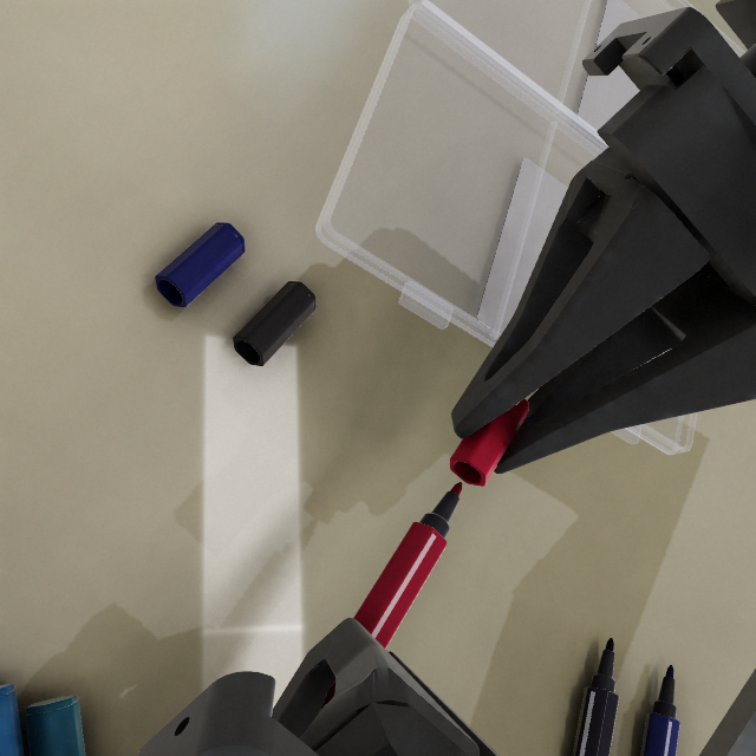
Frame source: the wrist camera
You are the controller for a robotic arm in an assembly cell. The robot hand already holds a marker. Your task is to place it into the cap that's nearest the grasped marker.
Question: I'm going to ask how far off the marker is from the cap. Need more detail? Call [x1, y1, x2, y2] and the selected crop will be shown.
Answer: [360, 410, 520, 570]
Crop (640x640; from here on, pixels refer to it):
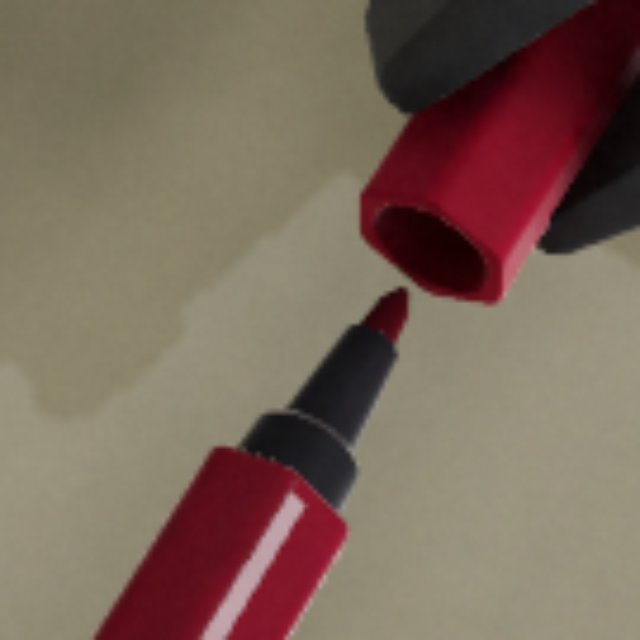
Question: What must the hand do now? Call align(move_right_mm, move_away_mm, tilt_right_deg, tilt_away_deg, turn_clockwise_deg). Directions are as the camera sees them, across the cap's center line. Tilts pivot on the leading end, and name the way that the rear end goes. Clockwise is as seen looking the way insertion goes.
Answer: align(-0.1, -1.7, -1, 1, 0)
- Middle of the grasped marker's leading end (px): (405, 288)
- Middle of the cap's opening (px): (429, 249)
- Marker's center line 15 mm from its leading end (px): (295, 468)
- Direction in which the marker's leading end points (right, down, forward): [0.51, -0.69, 0.51]
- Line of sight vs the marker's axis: 62 degrees
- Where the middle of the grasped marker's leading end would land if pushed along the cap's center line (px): (423, 260)
